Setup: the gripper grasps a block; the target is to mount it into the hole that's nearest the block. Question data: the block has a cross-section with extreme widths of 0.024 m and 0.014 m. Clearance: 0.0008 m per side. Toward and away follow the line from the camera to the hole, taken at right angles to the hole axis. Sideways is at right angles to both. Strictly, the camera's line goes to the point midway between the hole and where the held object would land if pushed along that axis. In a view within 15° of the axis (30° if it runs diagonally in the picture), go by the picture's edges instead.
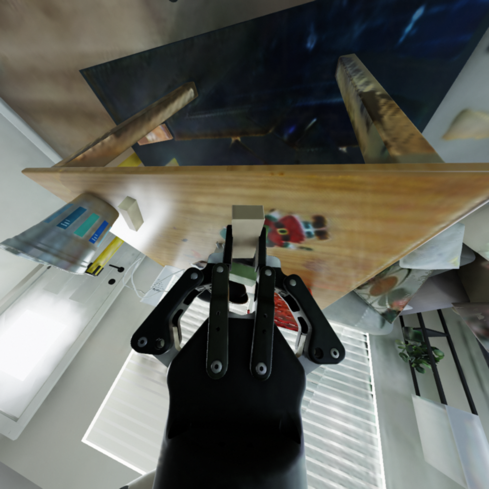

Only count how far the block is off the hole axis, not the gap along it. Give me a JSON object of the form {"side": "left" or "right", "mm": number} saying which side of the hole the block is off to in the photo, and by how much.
{"side": "left", "mm": 6.3}
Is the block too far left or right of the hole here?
left
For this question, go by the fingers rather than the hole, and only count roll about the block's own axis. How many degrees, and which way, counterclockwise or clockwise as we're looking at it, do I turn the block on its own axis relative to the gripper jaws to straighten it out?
5 degrees clockwise
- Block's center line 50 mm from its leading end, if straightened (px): (251, 230)
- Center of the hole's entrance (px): (246, 258)
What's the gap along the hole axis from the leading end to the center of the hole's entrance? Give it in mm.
Unclear from this far: about 0 to 13 mm. A closer look would settle it.
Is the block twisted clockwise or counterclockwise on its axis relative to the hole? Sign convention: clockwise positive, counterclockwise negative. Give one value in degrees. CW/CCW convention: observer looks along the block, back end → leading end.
-17
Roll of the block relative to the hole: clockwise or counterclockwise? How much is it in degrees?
Counterclockwise, 17 degrees
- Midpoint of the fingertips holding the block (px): (245, 230)
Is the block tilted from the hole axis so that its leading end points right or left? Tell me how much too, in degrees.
Right, 6 degrees
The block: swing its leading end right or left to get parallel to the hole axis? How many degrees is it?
Left, 6 degrees
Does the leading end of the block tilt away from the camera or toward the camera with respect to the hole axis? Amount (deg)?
Away, 2 degrees
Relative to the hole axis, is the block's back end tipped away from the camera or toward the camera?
Toward
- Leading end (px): (242, 252)
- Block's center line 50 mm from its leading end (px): (245, 230)
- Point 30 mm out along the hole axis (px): (251, 247)
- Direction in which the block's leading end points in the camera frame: [-0.06, 0.45, 0.89]
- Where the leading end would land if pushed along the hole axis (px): (241, 255)
